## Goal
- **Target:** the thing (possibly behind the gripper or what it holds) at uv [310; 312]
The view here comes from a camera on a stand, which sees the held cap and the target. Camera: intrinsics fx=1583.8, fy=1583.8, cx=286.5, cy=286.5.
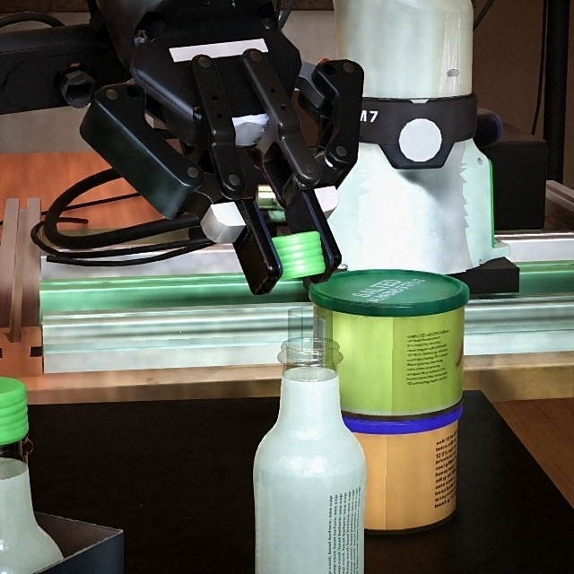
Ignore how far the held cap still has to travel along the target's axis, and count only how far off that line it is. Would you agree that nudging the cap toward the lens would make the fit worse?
No

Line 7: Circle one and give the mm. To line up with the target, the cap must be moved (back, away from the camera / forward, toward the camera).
Forward, toward the camera, 7.9 mm

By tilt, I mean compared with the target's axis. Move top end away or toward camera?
toward

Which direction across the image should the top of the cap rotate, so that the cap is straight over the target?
Right

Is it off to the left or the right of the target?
left
